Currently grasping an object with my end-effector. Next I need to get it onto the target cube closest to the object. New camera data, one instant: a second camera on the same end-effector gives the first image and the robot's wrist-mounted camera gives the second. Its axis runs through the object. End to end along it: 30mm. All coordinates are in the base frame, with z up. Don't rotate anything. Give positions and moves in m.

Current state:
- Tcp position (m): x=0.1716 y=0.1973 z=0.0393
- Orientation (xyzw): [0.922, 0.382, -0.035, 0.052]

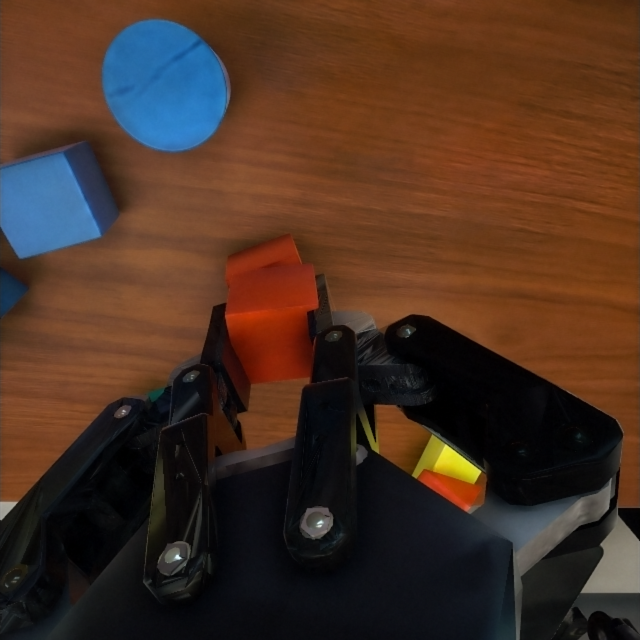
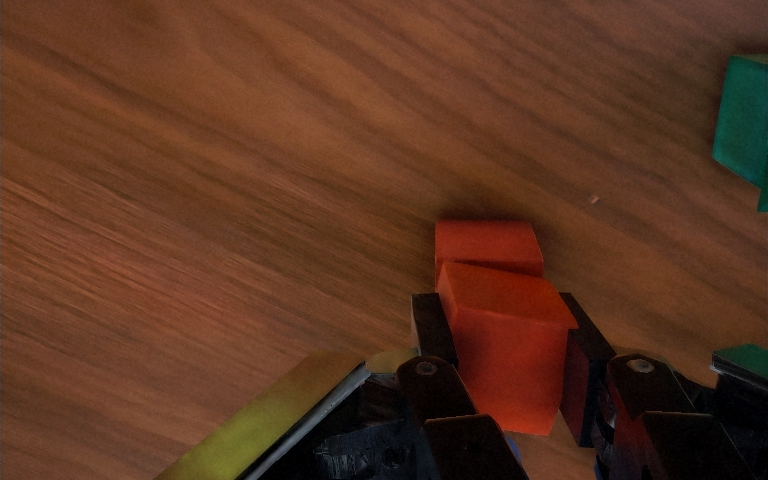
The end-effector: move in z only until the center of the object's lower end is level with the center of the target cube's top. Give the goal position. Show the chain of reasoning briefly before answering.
Now at x=0.1716 y=0.1973 z=0.0393
Move by x=0.0000 y=0.0000 z=-0.0028
x: 0.1716 + 0.0000 = 0.1716
y: 0.1973 + 0.0000 = 0.1973
z: 0.0393 - 0.0028 = 0.0365
So: x=0.1716 y=0.1973 z=0.0365
